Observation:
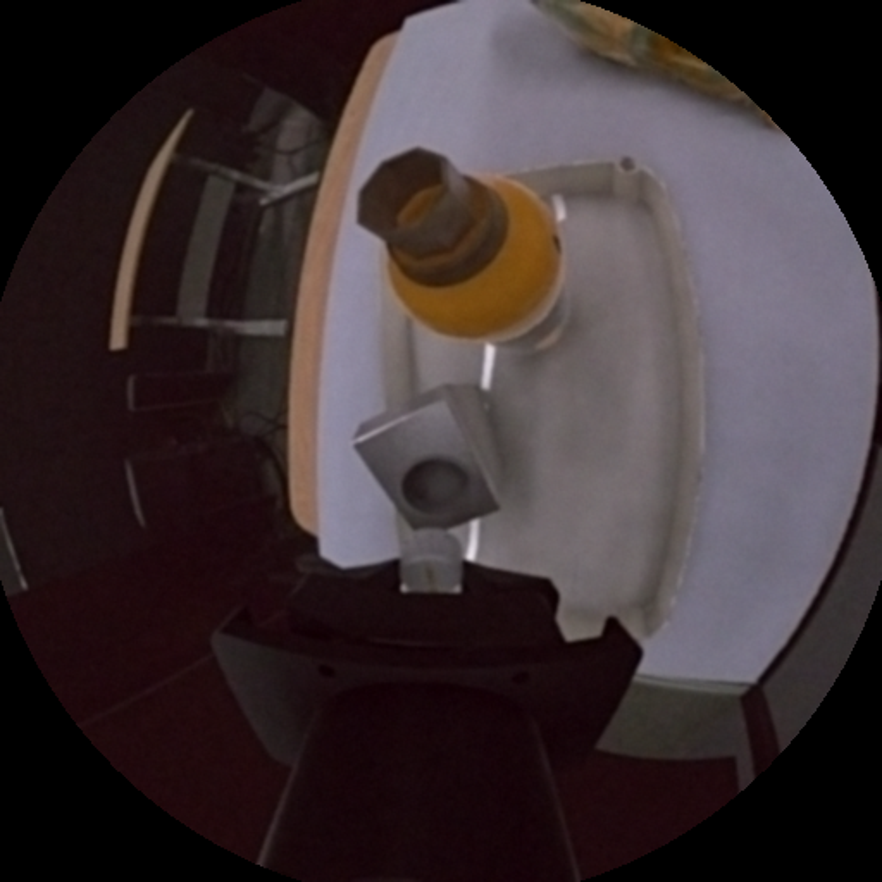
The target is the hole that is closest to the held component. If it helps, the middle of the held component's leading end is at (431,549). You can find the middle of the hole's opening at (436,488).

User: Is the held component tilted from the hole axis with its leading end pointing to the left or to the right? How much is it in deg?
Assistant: Right, 1°
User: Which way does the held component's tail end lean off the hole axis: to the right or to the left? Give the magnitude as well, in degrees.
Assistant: Left, 1°
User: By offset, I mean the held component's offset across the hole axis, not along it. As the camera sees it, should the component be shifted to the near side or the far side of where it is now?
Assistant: the near side
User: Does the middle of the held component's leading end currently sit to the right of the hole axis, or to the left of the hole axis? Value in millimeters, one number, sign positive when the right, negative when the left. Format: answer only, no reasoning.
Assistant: -2.4
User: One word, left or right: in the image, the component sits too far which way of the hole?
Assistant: left
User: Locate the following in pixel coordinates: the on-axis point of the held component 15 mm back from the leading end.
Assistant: (431,571)
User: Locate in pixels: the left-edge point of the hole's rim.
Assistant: (401,488)
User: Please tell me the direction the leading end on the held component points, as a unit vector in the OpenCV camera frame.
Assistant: [0.00, -0.46, 0.89]
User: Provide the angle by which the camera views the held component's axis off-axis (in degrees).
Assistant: 47°
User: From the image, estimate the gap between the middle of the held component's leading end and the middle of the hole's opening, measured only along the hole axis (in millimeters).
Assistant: 22.4 mm
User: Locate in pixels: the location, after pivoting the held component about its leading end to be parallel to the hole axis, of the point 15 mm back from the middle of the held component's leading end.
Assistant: (432,571)
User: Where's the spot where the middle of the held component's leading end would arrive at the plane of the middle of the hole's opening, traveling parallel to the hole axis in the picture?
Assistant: (431,520)
